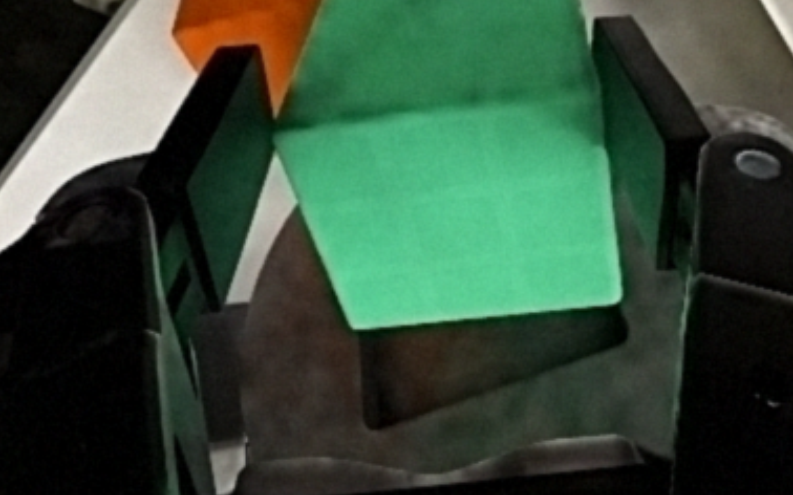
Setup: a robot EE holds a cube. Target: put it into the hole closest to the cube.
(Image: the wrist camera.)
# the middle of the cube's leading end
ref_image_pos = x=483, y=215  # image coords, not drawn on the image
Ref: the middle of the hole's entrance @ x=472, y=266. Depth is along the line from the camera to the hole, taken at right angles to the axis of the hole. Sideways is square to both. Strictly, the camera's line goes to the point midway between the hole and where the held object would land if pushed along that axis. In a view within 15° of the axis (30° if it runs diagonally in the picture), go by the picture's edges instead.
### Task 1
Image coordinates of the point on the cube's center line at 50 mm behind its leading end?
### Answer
x=436, y=58
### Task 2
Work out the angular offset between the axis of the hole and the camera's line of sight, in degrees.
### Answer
33°
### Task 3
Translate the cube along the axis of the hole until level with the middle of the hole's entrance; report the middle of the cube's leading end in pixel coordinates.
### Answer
x=499, y=253
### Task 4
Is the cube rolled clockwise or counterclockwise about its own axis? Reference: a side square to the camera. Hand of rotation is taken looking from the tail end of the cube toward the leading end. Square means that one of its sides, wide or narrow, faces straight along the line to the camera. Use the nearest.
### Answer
Clockwise
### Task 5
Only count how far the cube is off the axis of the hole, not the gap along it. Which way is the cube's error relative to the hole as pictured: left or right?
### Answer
Right
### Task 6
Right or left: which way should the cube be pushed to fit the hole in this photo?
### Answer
It should be pushed to the left.
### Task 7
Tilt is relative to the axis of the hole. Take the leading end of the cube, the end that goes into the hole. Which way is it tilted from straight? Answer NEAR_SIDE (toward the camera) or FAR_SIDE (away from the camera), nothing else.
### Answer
NEAR_SIDE
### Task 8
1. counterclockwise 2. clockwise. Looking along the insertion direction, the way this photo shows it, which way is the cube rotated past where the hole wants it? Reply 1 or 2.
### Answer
2
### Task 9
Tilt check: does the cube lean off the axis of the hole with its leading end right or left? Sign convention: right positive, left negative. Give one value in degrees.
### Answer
-5
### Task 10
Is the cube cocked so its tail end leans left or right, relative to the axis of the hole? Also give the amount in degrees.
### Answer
Right, 5°
